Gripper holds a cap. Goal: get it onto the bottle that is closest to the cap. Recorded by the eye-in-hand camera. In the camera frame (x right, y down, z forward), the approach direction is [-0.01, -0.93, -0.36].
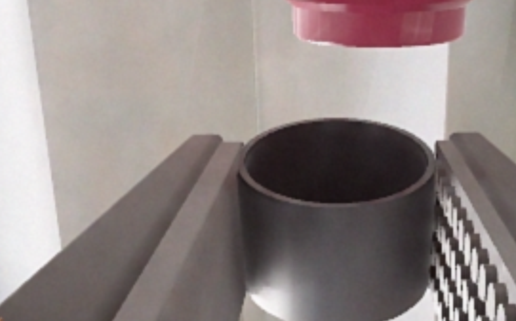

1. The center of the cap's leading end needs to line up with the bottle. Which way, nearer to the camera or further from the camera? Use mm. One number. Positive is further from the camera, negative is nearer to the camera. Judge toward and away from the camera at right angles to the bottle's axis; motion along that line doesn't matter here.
7
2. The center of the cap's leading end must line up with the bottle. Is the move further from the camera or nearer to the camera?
further
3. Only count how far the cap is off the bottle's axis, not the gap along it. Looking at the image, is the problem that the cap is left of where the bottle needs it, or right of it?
It's left of it.
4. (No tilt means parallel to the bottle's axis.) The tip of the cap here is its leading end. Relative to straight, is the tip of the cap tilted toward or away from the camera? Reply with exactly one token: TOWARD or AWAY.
TOWARD
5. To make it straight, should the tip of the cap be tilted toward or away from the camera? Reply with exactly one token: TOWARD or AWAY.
AWAY
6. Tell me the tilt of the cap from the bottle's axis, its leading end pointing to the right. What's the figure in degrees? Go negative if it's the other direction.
1
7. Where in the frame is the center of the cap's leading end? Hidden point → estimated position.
(336, 157)
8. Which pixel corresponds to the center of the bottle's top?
(378, 36)
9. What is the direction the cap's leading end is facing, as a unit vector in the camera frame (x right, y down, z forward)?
[0.00, -0.85, -0.53]
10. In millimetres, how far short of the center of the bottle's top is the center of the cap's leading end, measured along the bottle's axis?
14 mm
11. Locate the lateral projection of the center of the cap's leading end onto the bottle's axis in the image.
(376, 144)
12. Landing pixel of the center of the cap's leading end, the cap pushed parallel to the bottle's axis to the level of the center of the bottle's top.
(336, 43)
